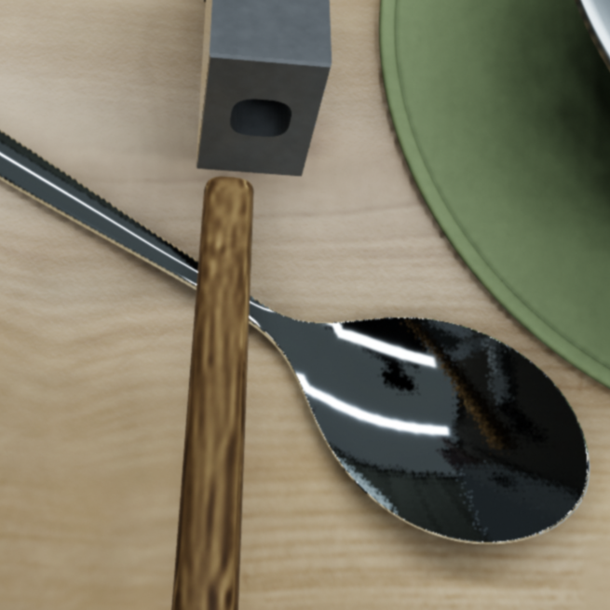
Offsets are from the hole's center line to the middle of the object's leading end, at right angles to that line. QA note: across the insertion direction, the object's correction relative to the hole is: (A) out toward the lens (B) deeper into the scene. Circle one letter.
B

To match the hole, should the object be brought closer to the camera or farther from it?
Farther

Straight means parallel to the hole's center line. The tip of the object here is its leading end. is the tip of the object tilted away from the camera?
yes

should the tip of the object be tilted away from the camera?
no

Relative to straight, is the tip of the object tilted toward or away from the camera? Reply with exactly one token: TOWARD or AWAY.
AWAY

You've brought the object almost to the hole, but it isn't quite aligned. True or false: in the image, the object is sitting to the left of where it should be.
True

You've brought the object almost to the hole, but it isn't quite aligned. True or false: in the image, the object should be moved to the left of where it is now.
False
